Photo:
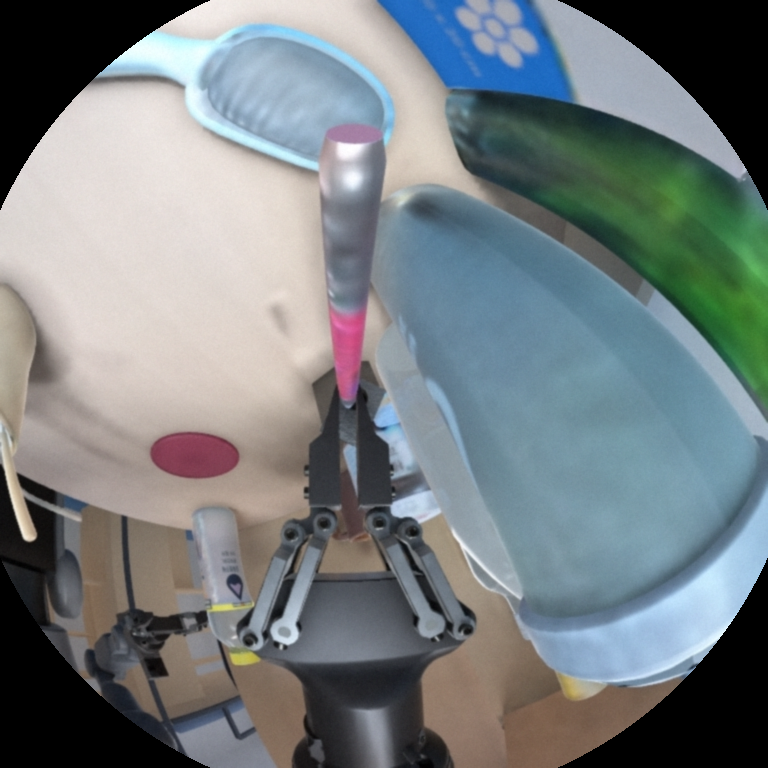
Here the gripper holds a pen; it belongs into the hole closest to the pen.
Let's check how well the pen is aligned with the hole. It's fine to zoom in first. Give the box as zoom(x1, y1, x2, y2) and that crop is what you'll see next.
zoom(290, 360, 390, 460)
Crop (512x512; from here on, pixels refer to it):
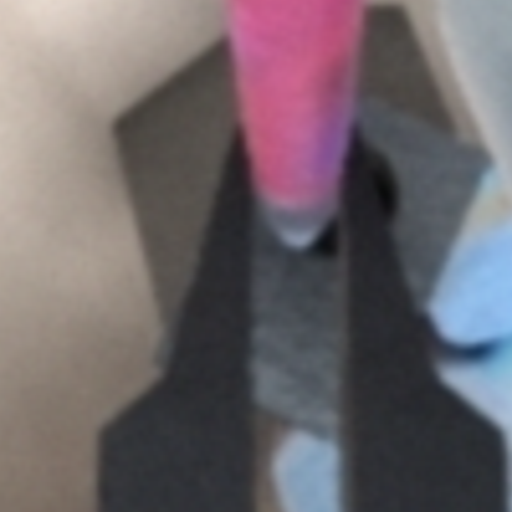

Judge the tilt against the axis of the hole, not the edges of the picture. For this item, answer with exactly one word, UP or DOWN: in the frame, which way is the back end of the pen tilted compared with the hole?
UP

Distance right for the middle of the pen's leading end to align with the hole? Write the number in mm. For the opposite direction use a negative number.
5

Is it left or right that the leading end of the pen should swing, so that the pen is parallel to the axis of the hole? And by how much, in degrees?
1° right

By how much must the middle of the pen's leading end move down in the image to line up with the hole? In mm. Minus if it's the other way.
-4

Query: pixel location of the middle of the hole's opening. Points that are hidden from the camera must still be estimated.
(338, 195)

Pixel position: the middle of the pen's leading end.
(298, 228)

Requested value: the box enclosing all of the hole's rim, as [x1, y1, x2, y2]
[278, 135, 399, 256]

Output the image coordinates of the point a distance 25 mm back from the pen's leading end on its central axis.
(297, 171)

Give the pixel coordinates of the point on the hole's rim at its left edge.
(277, 194)

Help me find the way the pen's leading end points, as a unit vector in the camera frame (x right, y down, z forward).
[-0.11, 0.30, 0.95]

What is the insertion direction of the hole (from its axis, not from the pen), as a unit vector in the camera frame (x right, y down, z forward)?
[-0.10, 0.14, 0.99]

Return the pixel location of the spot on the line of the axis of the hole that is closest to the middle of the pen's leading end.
(338, 193)

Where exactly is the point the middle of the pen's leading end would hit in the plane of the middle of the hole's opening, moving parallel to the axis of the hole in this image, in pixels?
(299, 229)
